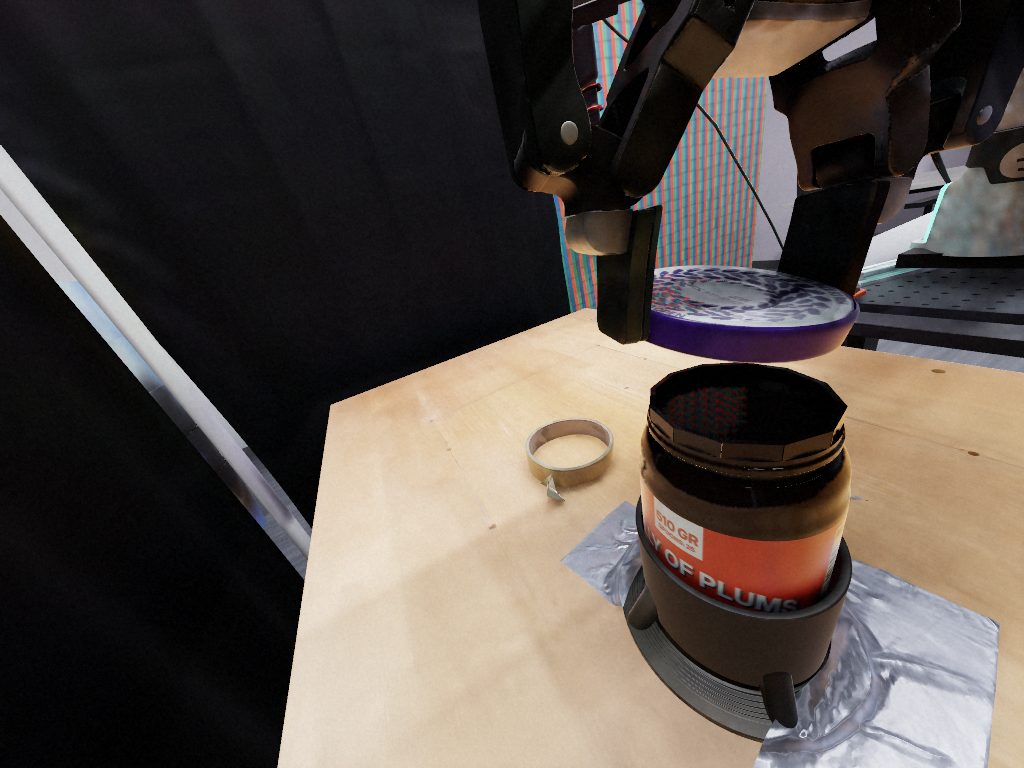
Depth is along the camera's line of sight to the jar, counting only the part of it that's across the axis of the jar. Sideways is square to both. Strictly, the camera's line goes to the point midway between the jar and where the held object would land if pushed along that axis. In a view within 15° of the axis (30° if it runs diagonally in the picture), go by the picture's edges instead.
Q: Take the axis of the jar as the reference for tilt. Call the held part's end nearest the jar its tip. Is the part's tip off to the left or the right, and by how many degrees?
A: The left, 12.0°

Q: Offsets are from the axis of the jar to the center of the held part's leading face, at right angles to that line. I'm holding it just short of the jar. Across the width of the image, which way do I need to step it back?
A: To the right.

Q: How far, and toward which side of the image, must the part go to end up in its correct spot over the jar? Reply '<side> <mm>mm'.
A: right 7mm

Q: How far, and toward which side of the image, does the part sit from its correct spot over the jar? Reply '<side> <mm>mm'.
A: left 7mm
